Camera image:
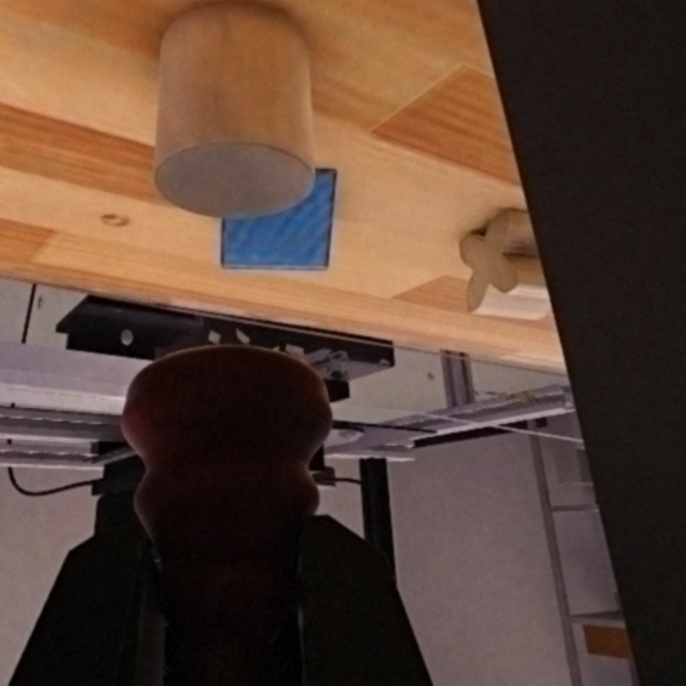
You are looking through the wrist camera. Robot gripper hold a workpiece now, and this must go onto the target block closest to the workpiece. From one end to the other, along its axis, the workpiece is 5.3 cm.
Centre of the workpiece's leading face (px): [227, 377]
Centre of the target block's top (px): [234, 186]
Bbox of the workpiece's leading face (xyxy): [136, 337, 318, 408]
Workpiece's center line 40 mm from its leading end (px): [227, 662]
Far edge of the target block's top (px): [234, 221]
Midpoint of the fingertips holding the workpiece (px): [229, 559]
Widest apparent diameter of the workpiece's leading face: 182 px
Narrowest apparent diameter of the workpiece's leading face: 71 px
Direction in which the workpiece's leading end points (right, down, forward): [-0.03, -0.82, 0.57]
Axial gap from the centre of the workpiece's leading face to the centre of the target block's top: 32 mm
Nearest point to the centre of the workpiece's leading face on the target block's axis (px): [233, 367]
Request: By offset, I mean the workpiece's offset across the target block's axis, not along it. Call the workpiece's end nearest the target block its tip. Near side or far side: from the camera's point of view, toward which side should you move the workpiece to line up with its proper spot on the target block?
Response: Near side
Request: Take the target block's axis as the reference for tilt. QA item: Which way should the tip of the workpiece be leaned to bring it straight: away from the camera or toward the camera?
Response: The tip should be leaned 10° toward the camera.
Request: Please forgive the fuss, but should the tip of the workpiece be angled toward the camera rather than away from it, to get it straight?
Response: Yes
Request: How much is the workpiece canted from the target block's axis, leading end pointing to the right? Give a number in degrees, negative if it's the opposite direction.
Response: 0
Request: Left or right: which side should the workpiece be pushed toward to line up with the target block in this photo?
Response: right
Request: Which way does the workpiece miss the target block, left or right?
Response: left
